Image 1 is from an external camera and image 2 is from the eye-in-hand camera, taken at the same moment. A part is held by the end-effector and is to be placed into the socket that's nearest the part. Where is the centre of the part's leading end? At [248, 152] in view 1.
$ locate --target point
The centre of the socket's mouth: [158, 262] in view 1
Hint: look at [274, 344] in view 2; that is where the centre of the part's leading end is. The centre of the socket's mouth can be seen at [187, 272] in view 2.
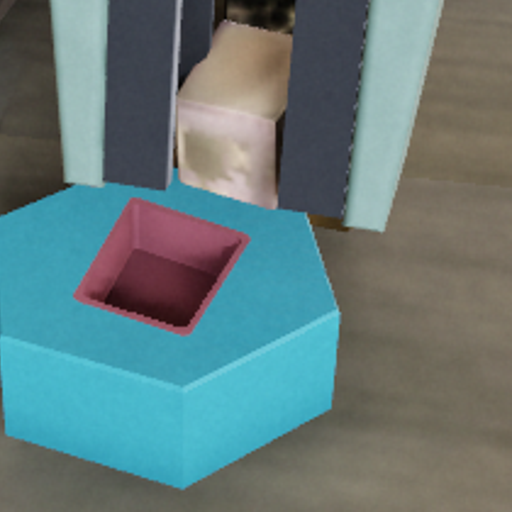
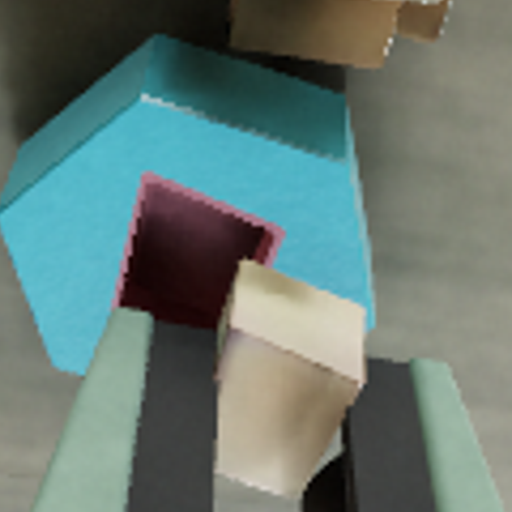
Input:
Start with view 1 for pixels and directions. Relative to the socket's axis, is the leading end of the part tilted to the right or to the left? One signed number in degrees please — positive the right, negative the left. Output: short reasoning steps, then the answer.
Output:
Leading end at [248, 152]
10 mm back along its center line: [251, 84]
If it were straight, that would be at [251, 83]
The difference has a component of 0.0 px to the right
At about 8.3 px/mm, that's 0.0 / 8.3 = 0.0 mm
Its tail end leans asin(0.0 / 10) = 0° that way
Final answer: 0

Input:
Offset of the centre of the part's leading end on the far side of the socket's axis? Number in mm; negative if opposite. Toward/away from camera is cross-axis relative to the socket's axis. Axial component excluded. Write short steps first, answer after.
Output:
View 1: leading end at [248, 152], socket at [158, 262]
View 2: leading end at [274, 344], socket at [187, 272]
Let g be the gap along the axis, d the offset away from view 1's camera, and s the offset to the right in view 1
s ≈ 11.1 mm
In view 1 it looks 13.8 mm out along the axis: 0.79 g + 0.61 d - 0.02 s = 13.8
In view 2 it looks 6.4 mm out along the axis: 0.6 g - 0.79 d - 0.15 s = 6.4
Solving: g = 16.2 mm, d = 2.1 mm
Final answer: +2.1

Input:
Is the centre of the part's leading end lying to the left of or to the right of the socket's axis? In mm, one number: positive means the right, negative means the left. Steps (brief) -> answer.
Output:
Leading end at [248, 152], socket at [158, 262]
Gap along the axis ≈ 16.2 mm
Pushed straight in, it lands at [243, 255]
Its miss has a component of 84.9 px to the right
Scale that way ≈ 7.66 px/mm
Offset = 84.9 / 7.66 = 11.1 mm
Final answer: +11.1

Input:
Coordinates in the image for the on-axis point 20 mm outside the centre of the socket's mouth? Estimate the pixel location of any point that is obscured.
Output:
[159, 133]

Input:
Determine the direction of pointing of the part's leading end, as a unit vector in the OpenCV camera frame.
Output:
[0.01, 0.76, 0.65]

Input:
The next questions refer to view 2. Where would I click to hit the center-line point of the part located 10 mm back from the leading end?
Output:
[271, 407]

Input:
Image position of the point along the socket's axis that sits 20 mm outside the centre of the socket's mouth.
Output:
[172, 380]

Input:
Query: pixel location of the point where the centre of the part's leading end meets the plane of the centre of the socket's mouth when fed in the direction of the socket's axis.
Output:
[278, 258]

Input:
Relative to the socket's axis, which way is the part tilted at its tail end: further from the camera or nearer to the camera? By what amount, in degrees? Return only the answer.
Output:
Further, 2°
